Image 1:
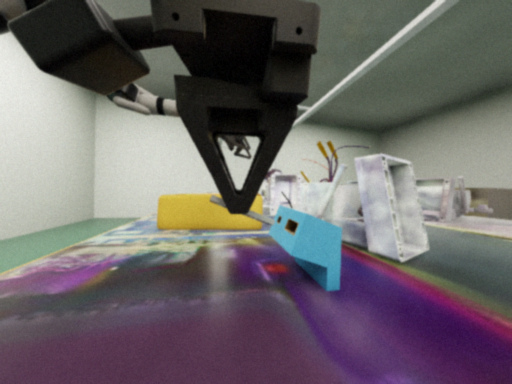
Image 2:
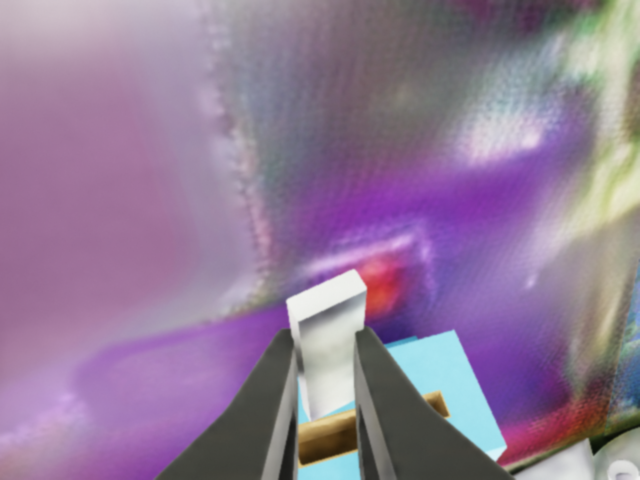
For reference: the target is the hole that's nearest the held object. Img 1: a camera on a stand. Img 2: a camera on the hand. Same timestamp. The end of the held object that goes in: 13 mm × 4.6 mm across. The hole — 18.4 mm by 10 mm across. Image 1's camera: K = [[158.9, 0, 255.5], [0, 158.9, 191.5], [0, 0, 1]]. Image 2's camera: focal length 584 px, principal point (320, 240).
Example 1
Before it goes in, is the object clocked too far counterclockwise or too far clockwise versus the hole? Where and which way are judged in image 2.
counterclockwise
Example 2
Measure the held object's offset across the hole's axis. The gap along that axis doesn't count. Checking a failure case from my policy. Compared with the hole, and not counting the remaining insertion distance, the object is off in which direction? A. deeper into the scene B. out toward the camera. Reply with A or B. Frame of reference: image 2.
A
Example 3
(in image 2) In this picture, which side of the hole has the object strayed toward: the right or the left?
It has strayed toward the right.
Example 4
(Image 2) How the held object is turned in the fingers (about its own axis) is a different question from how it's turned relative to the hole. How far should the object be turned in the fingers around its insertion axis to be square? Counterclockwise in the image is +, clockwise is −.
-26°
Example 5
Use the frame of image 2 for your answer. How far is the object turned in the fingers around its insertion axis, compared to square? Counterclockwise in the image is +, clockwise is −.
26°
